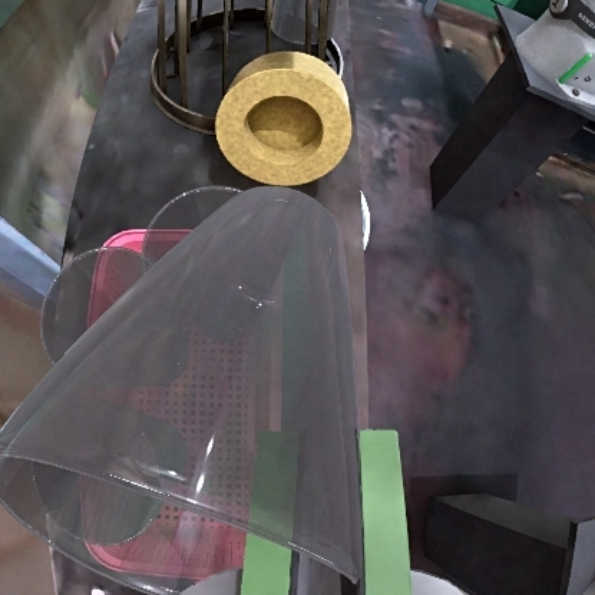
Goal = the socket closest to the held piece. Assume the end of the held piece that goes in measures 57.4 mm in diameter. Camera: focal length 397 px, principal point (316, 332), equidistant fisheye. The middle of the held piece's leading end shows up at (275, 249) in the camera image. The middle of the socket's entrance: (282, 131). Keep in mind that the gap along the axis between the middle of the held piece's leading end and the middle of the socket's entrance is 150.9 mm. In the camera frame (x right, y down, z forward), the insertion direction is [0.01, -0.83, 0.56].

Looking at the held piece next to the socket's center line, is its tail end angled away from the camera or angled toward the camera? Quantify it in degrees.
Toward, 16°
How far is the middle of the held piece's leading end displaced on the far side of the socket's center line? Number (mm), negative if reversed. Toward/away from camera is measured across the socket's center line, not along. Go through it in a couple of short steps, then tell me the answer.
Leading end at (275, 249), socket at (282, 131)
Gap along the axis ≈ 150.9 mm
Pushed straight in, it lands at (295, 100)
Its miss has a component of 32.6 px toward the camera
Scale that way ≈ 1.24 px/mm
Offset = 32.6 / 1.24 = 26.3 mm
Answer: -26.3
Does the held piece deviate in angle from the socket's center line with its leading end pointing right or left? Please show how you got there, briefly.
Leading end at (275, 249)
50 mm back along its center line: (244, 327)
If it were straight, that would be at (264, 360)
The difference has a component of 23.0 px left
At about 3.29 px/mm, that's 23.0 / 3.29 = 7.0 mm
Its tail end leans asin(7.0 / 50) = 8° that way, so its leading end points right
Answer: Right
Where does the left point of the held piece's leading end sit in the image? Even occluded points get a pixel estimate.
(211, 237)
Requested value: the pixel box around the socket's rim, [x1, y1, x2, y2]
[242, 95, 323, 165]
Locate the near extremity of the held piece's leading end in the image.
(288, 186)
